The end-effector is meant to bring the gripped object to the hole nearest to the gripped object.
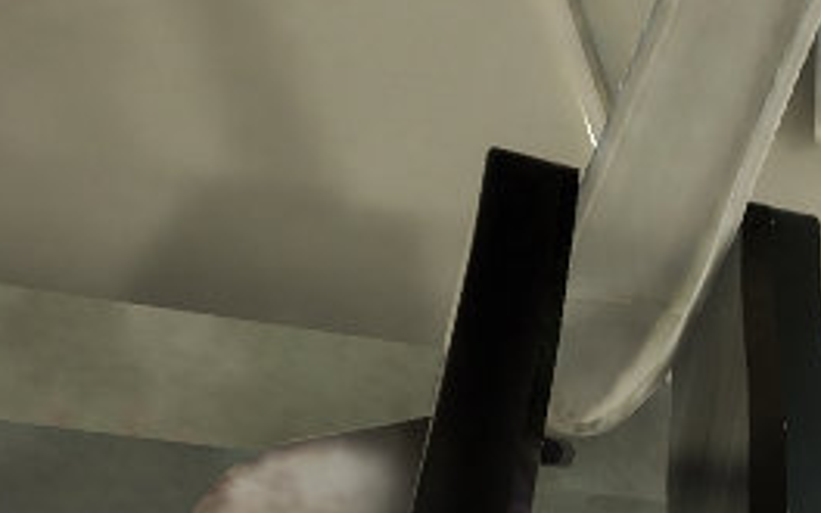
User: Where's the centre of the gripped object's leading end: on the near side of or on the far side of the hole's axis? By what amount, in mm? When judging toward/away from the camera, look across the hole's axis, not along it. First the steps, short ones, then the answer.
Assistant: Leading end at (574,428), hole at (485,440)
Gap along the axis ≈ 2.7 mm
Pushed straight in, it lands at (568,447)
Its miss has a component of 13.1 px to the far side
Scale that way ≈ 7.86 px/mm
Offset = 13.1 / 7.86 = 1.7 mm
=> far side, 1.7 mm

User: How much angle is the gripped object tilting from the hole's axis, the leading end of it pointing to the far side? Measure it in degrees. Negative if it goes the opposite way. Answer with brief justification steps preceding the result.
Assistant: If it were straight, the gripped object would be seen about 43° from end-on
It's seen about 29° from end-on
Its tail end leans 43 - 29 = 14° to the near side, so its leading end points to the far side
=> 14

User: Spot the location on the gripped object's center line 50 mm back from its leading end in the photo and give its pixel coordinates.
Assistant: (712,82)

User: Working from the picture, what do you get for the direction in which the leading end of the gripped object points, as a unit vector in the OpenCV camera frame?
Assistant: [-0.29, 0.59, 0.76]

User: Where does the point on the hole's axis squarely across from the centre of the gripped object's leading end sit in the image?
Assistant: (489,421)
